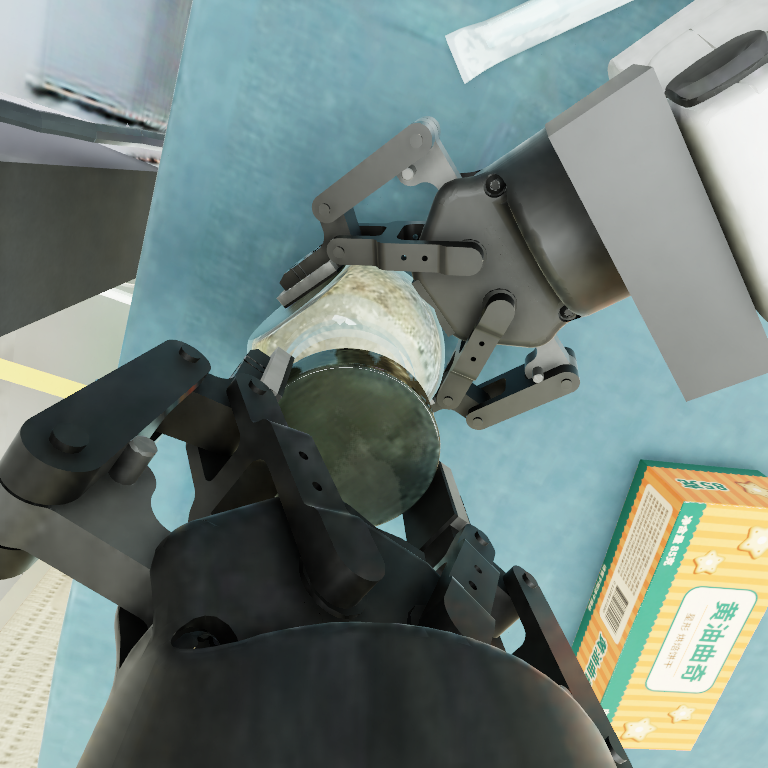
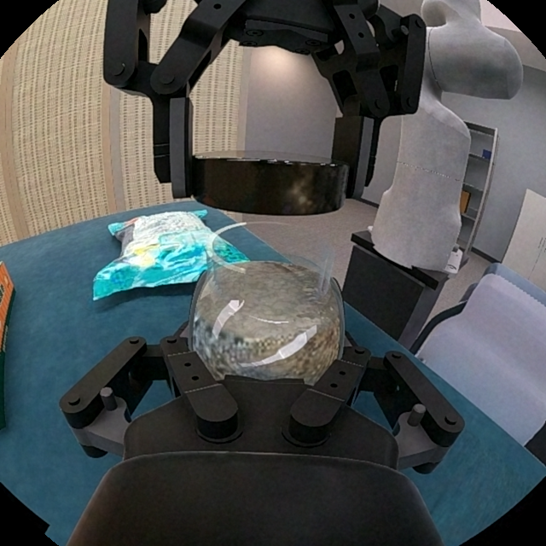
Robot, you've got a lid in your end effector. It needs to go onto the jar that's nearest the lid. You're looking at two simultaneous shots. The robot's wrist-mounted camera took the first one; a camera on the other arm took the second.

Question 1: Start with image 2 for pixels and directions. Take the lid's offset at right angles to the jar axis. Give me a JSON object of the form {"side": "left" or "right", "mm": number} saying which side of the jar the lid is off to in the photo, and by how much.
{"side": "left", "mm": 2.4}

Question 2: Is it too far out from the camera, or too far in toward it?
Too far out from the camera, 1.5 mm.

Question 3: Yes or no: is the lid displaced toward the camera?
No
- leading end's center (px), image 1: (346, 431)
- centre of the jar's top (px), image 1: (346, 399)
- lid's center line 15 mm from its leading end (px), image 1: (346, 450)
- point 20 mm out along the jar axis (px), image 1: (346, 420)
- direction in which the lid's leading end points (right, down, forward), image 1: [-0.06, -0.37, 0.93]
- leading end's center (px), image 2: (268, 193)
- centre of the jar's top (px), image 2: (270, 242)
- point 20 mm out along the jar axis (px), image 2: (273, 200)
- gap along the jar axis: 22.8 mm
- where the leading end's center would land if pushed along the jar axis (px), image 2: (265, 240)
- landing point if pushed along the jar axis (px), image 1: (347, 406)
